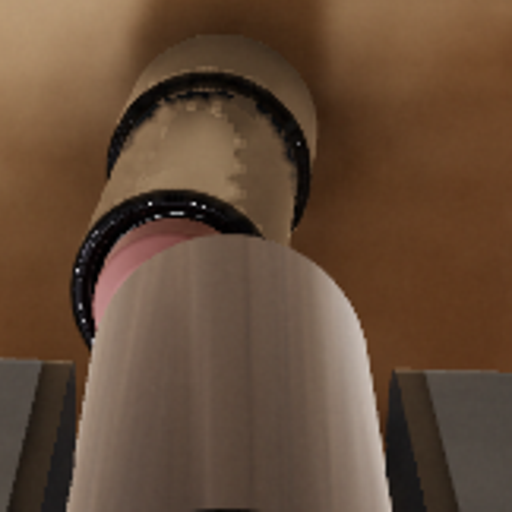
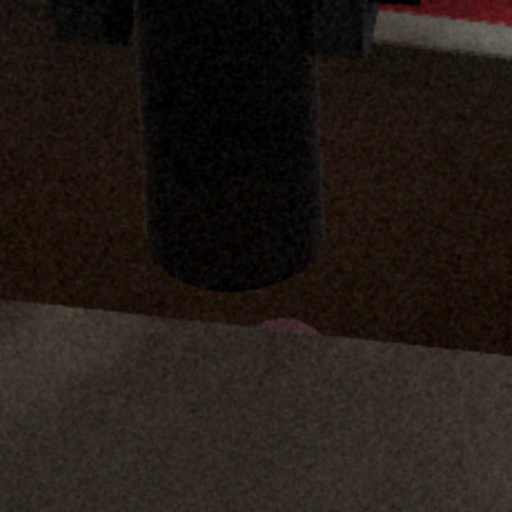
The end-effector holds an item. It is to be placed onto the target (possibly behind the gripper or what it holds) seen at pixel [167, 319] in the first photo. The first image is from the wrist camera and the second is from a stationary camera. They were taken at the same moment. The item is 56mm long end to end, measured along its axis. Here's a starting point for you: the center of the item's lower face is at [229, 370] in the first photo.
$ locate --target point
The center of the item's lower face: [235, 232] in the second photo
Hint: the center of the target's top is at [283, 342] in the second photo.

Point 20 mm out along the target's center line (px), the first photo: [142, 399]
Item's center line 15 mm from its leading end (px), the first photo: [229, 437]
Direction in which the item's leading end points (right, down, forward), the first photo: [0.03, -0.08, 1.00]
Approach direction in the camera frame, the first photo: [0.09, -0.09, 0.99]
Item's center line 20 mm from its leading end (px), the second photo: [227, 83]
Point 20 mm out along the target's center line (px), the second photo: [289, 198]
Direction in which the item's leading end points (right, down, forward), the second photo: [0.00, 0.71, 0.71]
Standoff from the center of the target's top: 15.2 mm
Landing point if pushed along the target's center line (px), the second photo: [232, 341]
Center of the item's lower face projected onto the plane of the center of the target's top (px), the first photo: [241, 311]
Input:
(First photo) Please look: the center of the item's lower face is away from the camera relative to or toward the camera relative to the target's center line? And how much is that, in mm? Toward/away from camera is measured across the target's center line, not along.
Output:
Toward, 2.0 mm
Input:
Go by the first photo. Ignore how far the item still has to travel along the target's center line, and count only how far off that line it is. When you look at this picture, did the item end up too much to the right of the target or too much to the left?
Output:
right
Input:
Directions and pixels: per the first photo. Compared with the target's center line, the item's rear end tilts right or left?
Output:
Right
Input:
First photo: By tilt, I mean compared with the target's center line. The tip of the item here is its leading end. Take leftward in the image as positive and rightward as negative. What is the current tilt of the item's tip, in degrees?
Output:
3°
